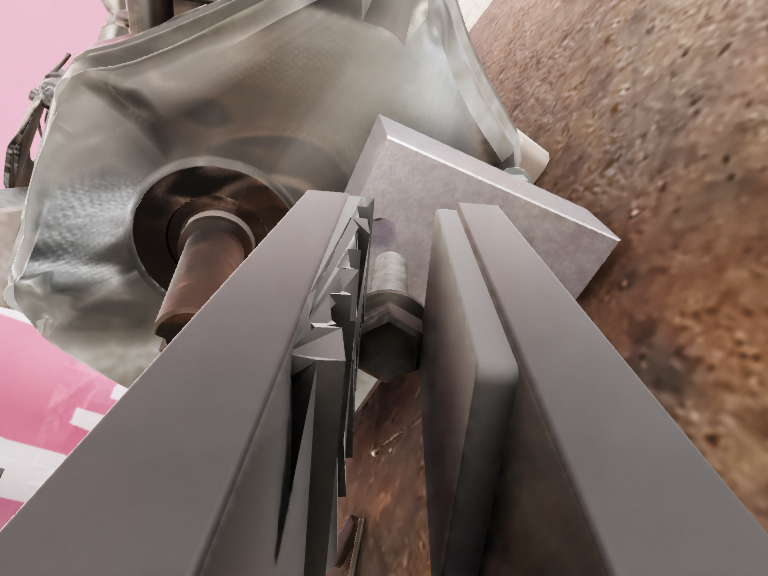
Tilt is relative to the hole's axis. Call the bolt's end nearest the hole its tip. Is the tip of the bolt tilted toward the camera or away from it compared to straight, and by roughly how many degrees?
Away from the camera, 9.3°
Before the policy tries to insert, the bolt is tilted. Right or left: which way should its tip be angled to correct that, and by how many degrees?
Left, 5.3 degrees
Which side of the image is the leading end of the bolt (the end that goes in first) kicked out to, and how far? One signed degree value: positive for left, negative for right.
-5.3°
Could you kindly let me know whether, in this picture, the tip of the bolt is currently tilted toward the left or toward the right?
The tip is tilted toward the right.
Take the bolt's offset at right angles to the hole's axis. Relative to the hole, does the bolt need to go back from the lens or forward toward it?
Back from the lens, 3.0 mm.
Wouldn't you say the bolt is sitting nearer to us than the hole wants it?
Yes
